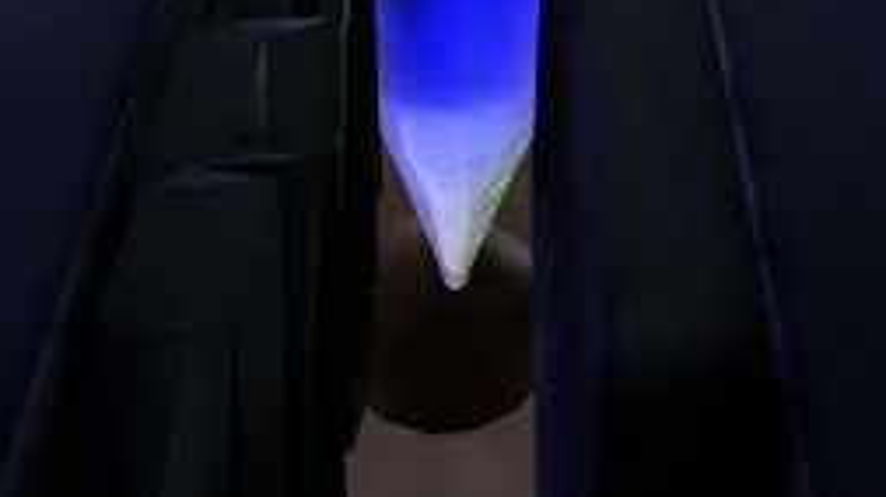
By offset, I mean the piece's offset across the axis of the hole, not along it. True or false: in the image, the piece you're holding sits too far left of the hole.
False

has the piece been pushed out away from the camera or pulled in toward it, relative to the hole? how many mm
pushed out away from the camera, 1.7 mm

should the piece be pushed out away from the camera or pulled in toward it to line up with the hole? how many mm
pulled in toward the camera, 1.7 mm

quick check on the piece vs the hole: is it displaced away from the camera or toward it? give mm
away from the camera, 1.7 mm
